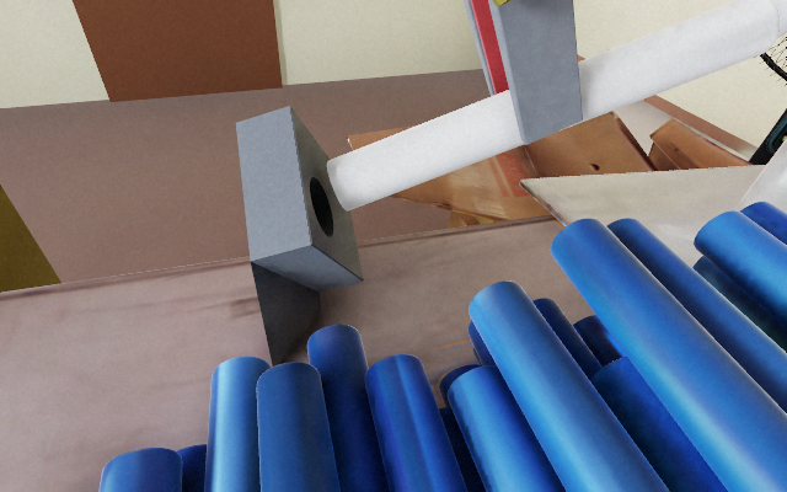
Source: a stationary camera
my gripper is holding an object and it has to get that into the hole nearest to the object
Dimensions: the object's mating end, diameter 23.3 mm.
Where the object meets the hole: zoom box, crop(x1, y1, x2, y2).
crop(270, 20, 560, 310)
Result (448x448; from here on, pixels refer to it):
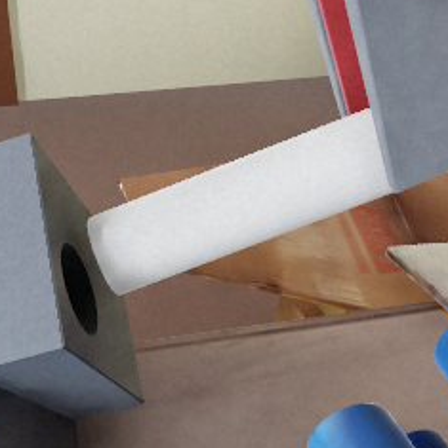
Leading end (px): (102, 257)
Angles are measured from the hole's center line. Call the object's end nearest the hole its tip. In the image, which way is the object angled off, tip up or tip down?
Tip down
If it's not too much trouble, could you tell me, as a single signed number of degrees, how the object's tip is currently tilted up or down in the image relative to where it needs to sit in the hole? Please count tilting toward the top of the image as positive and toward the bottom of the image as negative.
-5°
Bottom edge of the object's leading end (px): (118, 296)
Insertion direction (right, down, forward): [-0.96, 0.25, 0.13]
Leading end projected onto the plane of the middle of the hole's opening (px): (81, 263)
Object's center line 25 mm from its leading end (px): (185, 226)
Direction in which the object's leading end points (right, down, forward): [-0.94, 0.34, 0.10]
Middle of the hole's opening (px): (80, 289)
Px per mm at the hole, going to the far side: 1.0
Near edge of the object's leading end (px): (95, 258)
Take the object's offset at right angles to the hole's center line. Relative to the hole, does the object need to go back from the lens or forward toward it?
Forward toward the lens, 9 mm.
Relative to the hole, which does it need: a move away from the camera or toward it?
toward
